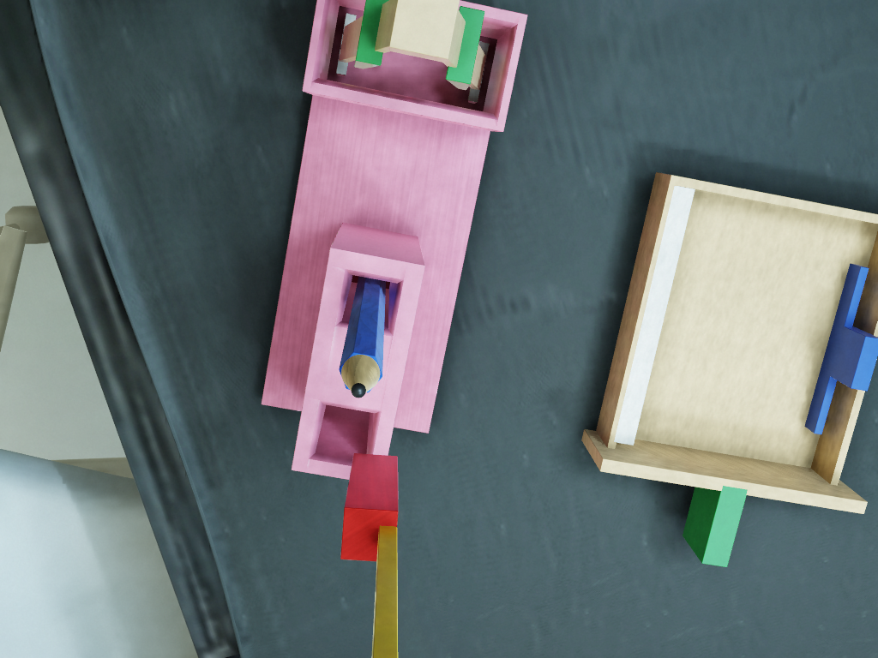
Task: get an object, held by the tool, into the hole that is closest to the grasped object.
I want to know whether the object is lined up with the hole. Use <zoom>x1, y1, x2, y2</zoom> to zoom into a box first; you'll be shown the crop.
<zoom>250, 330, 460, 540</zoom>
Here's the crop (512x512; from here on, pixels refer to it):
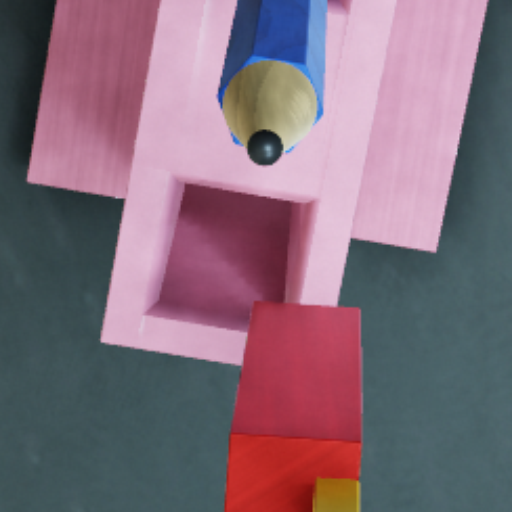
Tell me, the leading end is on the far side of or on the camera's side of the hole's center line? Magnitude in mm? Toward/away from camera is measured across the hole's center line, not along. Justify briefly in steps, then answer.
Leading end at [302, 356], hole at [231, 256]
Gap along the axis ≈ 26.9 mm
Pushed straight in, it lands at [306, 290]
Its miss has a component of 28.0 px away from the camera
Scale that way ≈ 6.32 px/mm
Offset = 28.0 / 6.32 = 4.4 mm
Answer: Far side, 4.4 mm
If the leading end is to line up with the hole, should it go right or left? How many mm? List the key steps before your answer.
Leading end at [302, 356], hole at [231, 256]
Gap along the axis ≈ 26.9 mm
Pushed straight in, it lands at [306, 290]
Its miss has a component of 78.0 px right
Scale that way ≈ 6.69 px/mm
Offset = 78.0 / 6.69 = 11.7 mm
Answer: Left, 11.7 mm
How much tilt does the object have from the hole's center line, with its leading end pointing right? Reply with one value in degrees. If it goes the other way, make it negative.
+1
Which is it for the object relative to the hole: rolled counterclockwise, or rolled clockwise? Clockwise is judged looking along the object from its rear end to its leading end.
Counterclockwise
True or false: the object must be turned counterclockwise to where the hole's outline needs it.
False
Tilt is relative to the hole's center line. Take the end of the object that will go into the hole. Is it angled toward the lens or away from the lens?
Away from the lens
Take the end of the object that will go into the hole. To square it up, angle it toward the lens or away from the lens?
Toward the lens
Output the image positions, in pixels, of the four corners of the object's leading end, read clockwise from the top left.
[252, 300], [360, 307], [352, 411], [244, 404]
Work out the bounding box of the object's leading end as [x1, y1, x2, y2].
[244, 300, 360, 411]
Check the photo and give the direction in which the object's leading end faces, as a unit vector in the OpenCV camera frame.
[-0.05, -0.12, 0.99]
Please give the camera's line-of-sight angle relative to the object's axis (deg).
16°
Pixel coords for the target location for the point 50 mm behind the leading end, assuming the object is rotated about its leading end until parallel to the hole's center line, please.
[295, 511]
